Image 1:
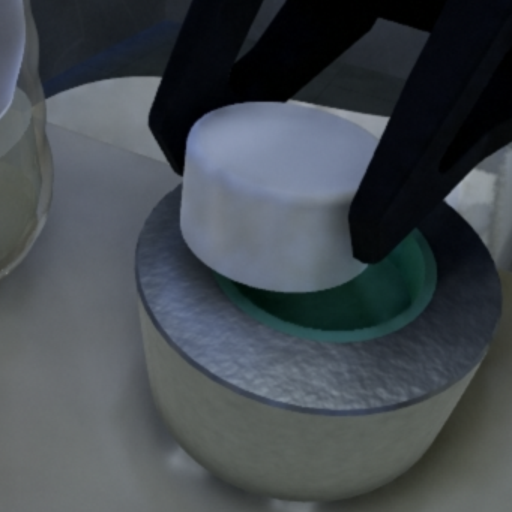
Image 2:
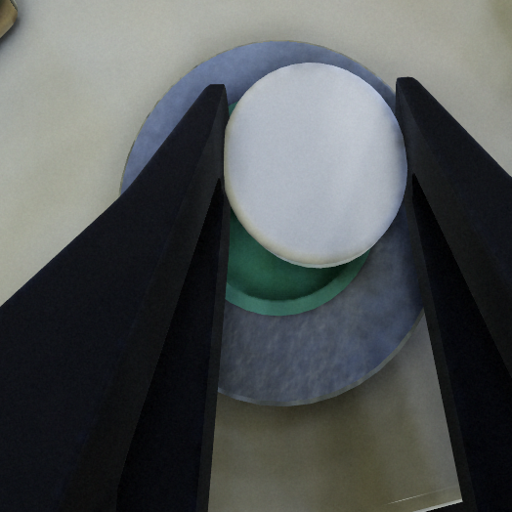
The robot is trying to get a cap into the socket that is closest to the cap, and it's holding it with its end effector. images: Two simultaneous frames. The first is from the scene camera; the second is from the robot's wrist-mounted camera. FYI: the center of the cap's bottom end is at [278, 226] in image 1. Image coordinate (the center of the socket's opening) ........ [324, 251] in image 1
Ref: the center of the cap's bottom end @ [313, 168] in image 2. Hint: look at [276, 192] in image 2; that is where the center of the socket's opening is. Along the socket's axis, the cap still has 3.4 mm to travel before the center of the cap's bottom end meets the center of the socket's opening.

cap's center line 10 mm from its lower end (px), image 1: [288, 171]
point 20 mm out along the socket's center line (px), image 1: [346, 144]
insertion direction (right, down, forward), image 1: [-0.14, 0.84, 0.53]
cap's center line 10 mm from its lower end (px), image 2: [312, 159]
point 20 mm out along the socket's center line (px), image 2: [266, 165]
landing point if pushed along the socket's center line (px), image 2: [314, 172]
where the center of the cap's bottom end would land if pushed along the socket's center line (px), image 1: [276, 242]
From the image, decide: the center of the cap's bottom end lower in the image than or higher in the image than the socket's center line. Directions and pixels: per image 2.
higher
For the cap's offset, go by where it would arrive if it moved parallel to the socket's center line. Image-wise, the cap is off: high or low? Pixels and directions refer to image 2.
High
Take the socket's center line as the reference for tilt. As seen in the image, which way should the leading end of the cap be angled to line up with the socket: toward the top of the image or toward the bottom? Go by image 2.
bottom
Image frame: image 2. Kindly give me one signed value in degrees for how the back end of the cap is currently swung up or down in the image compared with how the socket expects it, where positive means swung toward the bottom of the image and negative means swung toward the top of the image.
+5°
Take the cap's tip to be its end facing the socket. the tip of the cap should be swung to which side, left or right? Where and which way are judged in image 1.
right
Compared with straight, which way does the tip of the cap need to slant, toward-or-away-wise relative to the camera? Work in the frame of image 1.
Away from the camera
